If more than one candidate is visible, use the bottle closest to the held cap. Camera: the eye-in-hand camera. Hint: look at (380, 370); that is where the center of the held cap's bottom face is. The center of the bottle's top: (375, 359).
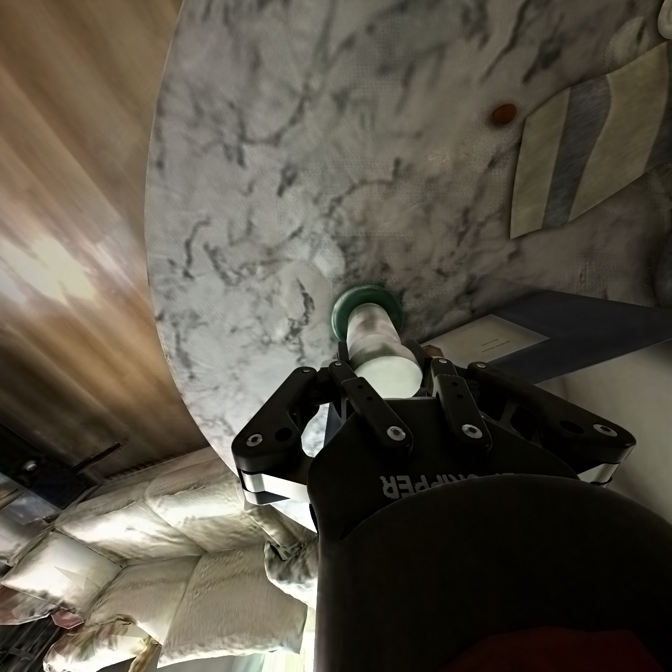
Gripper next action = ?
Swing the held cap's tail end 3° to the left and 11° toward the viewer, pivoting on its leading end. Shift the held cap 2.3 mm to the left. Then push it straight on.
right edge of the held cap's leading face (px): (416, 363)
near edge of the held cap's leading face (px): (375, 342)
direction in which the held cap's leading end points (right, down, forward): [-0.02, -0.55, 0.84]
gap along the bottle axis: 17.6 mm
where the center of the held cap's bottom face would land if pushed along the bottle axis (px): (378, 358)
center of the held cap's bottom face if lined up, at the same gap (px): (377, 371)
